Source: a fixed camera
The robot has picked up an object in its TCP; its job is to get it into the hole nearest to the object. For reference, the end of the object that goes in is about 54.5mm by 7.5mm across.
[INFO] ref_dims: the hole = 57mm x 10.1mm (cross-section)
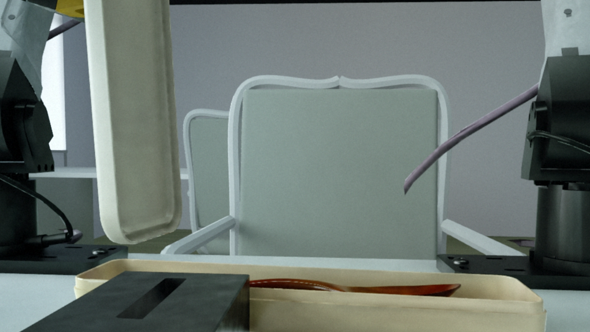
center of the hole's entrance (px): [155, 295]
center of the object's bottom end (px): [148, 237]
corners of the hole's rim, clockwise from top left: [113, 318], [165, 277], [187, 278], [142, 319]
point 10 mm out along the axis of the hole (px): [155, 271]
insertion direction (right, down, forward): [-0.01, 1.00, 0.08]
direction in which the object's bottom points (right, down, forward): [0.05, 1.00, 0.07]
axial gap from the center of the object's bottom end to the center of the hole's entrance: 23.5 mm
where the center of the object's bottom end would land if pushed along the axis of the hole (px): [149, 295]

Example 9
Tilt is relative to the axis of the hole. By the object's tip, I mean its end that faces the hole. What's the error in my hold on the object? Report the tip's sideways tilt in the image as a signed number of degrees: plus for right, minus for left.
3°

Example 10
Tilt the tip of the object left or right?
Left

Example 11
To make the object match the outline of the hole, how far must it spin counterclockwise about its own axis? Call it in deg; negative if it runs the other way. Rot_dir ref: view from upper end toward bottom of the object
+7

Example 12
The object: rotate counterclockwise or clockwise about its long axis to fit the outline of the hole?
counterclockwise

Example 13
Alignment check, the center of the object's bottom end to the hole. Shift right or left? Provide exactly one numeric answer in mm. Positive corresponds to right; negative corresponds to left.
+2.7

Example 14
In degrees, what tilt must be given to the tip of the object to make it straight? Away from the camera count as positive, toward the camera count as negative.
+2°

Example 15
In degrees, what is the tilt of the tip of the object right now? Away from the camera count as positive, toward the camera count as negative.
-2°
